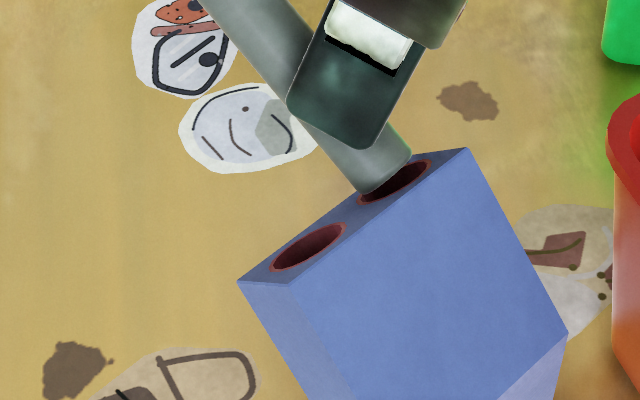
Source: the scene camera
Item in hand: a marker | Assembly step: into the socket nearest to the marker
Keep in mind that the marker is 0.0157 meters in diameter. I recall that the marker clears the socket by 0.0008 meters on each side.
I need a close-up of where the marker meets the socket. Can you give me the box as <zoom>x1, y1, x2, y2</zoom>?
<zoom>190, 0, 490, 300</zoom>
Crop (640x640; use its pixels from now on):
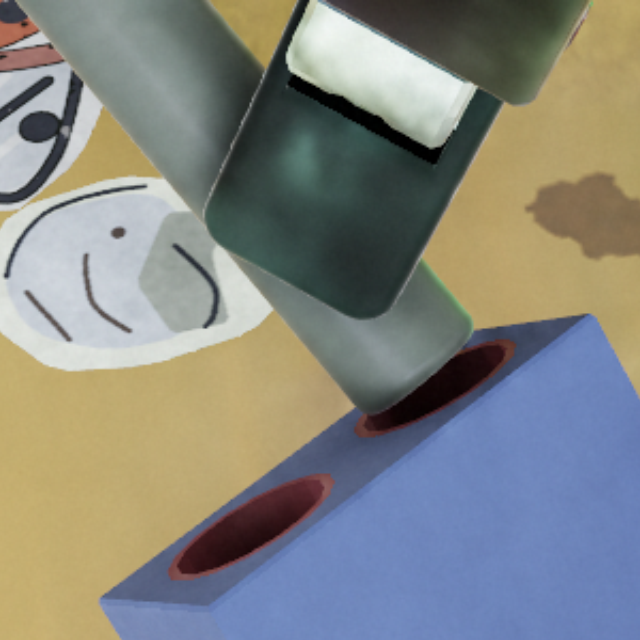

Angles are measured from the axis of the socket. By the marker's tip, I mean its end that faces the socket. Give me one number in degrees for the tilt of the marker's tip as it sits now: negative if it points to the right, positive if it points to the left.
-10.3°

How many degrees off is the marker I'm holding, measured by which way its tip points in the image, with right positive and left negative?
10.3°

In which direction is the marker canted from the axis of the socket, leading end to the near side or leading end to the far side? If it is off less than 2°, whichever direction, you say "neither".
Near side

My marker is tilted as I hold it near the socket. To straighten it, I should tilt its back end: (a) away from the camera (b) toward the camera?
b

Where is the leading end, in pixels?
x=424, y=375

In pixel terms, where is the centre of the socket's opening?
x=434, y=387

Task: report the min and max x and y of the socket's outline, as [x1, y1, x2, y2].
[363, 345, 506, 431]

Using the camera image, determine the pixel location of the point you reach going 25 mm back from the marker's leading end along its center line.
x=275, y=197

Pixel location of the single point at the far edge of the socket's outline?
x=425, y=370

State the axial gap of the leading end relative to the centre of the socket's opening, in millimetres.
1.8

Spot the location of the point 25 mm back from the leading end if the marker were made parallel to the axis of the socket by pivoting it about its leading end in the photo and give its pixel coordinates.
x=310, y=175

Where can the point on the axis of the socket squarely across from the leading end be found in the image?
x=426, y=373
